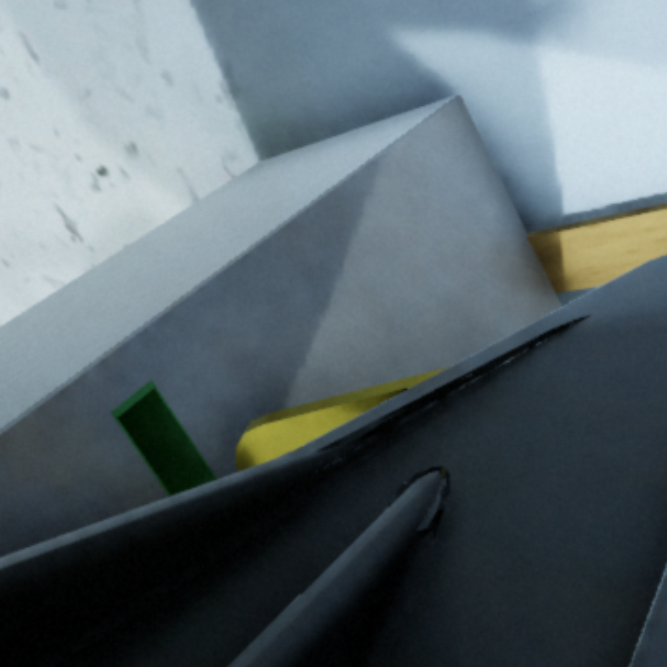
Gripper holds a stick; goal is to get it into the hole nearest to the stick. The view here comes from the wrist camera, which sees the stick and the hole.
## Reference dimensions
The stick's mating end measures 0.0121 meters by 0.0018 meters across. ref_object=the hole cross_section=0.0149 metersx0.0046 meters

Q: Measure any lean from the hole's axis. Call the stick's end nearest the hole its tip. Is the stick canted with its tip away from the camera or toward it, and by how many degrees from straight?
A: Tip toward the camera, 22°

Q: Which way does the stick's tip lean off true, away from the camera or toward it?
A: Toward

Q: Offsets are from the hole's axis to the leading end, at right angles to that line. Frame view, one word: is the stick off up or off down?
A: down

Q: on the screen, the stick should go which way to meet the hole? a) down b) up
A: b

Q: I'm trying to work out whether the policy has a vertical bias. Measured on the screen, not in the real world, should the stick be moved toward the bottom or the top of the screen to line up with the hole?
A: Top

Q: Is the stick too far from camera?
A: Yes

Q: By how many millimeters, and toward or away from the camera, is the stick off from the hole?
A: 5 mm away from the camera.

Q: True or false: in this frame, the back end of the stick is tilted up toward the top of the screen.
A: True

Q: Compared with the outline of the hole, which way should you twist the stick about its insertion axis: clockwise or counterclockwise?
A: Twist it clockwise.

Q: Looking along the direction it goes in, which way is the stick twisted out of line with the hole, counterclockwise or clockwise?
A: It's twisted 3° counterclockwise out of line.
